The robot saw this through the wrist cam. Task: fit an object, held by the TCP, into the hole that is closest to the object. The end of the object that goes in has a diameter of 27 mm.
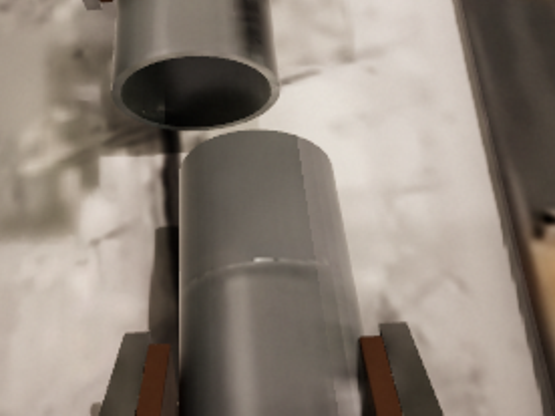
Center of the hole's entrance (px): [195, 92]
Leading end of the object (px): [256, 174]
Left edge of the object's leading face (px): [179, 176]
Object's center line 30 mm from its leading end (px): [267, 364]
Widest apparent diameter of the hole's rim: 150 px
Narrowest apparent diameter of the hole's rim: 71 px
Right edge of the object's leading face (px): [333, 173]
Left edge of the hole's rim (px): [120, 95]
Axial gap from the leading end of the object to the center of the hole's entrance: 18 mm
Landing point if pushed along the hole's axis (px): [248, 84]
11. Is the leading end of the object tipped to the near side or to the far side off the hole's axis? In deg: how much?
Far side, 11°
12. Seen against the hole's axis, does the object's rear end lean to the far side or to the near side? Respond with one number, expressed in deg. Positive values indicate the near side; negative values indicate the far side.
11
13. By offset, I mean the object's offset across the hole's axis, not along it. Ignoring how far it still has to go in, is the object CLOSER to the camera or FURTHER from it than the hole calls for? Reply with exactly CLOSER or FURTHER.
CLOSER
